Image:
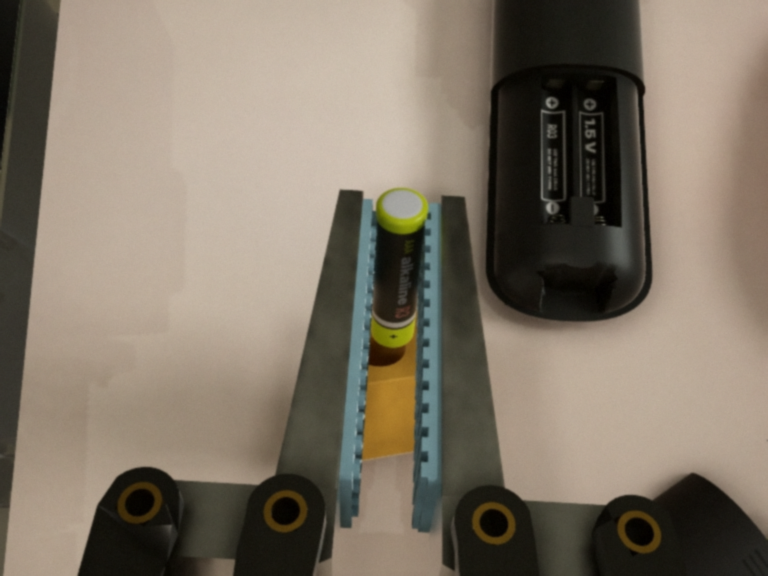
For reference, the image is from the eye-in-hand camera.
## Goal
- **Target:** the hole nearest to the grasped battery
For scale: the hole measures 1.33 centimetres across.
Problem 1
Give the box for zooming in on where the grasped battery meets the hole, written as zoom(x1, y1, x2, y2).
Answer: zoom(310, 150, 540, 380)
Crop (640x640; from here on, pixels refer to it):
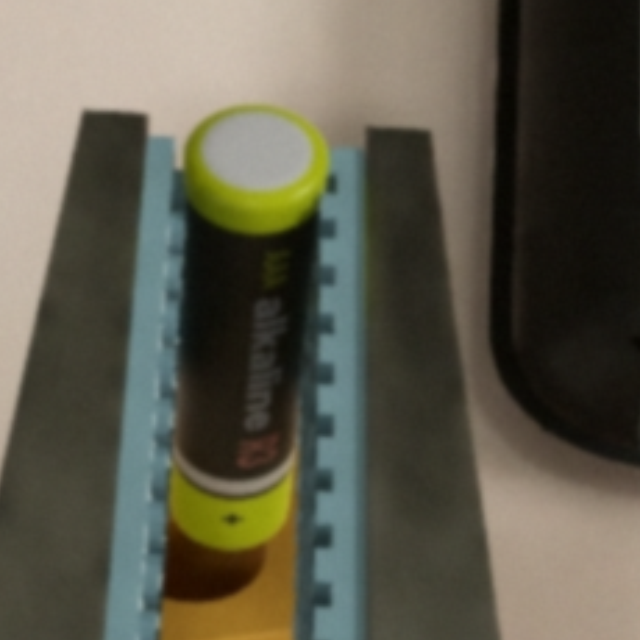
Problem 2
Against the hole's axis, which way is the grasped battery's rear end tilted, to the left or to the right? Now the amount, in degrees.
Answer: 0 deg
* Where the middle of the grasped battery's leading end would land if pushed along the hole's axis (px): (225, 548)
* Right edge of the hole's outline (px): (266, 552)
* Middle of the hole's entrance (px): (191, 547)
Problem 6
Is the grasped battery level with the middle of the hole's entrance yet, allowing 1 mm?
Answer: No
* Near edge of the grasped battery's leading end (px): (225, 559)
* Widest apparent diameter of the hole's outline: 150 px
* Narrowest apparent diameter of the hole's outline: 107 px
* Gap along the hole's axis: 4.6 mm
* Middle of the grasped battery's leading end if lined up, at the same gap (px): (193, 510)
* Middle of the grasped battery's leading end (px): (228, 511)
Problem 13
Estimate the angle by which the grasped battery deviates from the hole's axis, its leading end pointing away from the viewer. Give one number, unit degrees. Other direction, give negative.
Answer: 11
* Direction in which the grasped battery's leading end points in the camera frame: [-0.04, 0.62, 0.78]
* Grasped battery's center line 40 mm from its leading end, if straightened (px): (259, 126)
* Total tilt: 11 deg
